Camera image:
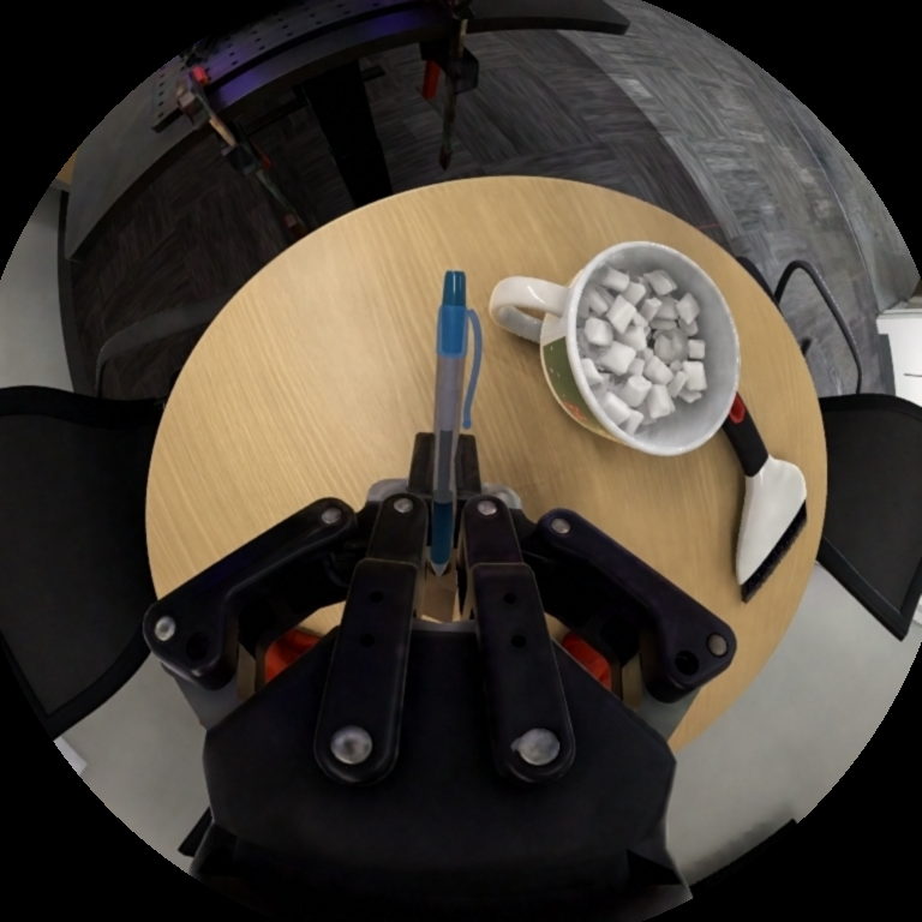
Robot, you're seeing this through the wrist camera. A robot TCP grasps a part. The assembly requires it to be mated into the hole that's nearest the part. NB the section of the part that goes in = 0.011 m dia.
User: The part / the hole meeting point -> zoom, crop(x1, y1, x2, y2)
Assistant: crop(380, 510, 510, 640)
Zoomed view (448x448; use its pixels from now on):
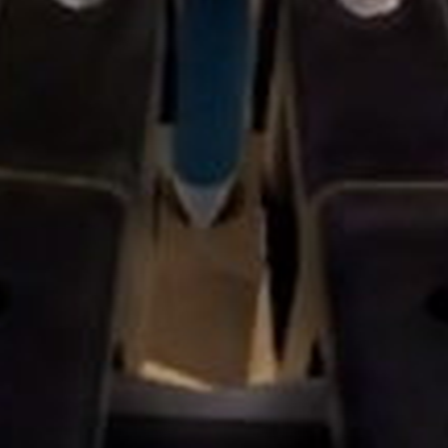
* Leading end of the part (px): (201, 224)
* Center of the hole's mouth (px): (204, 193)
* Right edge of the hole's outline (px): (246, 196)
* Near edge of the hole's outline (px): (202, 226)
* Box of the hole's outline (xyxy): [162, 162, 246, 226]
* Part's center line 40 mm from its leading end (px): (211, 29)
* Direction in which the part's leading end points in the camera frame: [-0.08, 0.83, 0.55]
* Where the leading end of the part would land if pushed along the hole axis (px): (201, 228)
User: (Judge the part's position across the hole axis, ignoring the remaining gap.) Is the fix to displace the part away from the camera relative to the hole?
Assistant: Yes
